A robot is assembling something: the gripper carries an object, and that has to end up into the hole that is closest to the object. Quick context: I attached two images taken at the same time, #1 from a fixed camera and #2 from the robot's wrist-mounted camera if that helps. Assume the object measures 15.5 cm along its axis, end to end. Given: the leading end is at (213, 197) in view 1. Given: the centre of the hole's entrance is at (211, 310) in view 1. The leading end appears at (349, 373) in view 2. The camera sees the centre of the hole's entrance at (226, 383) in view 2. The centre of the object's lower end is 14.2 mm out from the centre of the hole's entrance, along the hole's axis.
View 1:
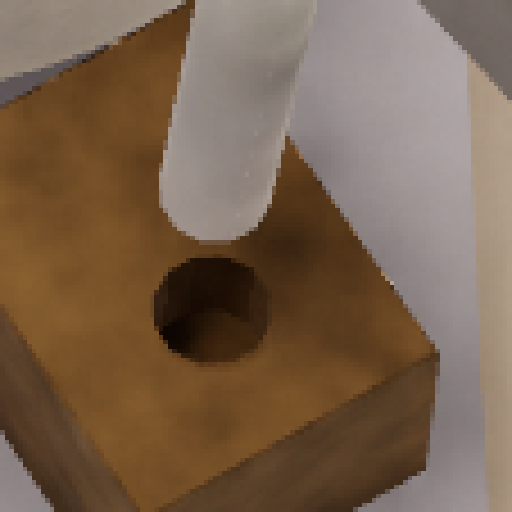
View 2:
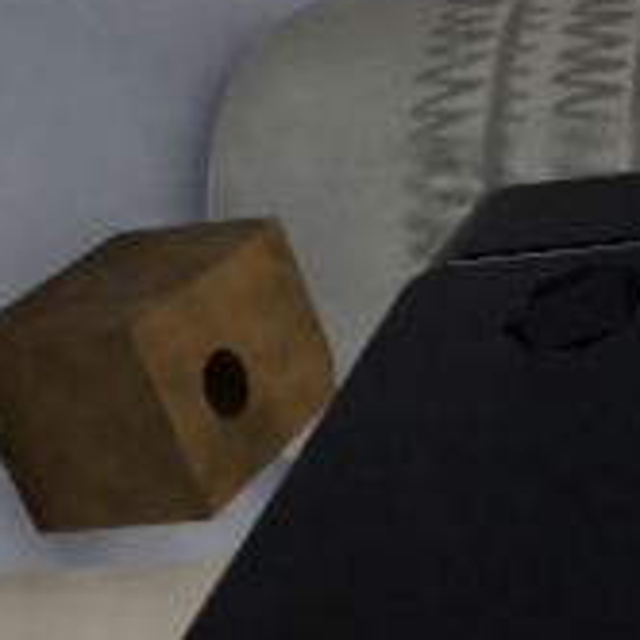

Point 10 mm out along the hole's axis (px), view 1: (215, 255)
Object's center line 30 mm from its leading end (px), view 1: (247, 42)
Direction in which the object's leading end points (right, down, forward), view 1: [0.03, 0.34, 0.94]
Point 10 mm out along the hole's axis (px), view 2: (303, 376)
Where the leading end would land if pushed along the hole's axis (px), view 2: (241, 383)
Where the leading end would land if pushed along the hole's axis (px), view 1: (208, 275)
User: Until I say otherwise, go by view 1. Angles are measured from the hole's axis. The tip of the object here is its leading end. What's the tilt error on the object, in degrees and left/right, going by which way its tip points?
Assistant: 3° left
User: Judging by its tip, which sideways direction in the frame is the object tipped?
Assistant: Left
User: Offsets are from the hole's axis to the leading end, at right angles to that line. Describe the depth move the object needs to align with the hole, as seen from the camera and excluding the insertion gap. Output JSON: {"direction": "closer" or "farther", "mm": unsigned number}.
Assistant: {"direction": "closer", "mm": 3}
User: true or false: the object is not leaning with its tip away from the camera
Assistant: false
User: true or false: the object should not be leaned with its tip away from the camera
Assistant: true
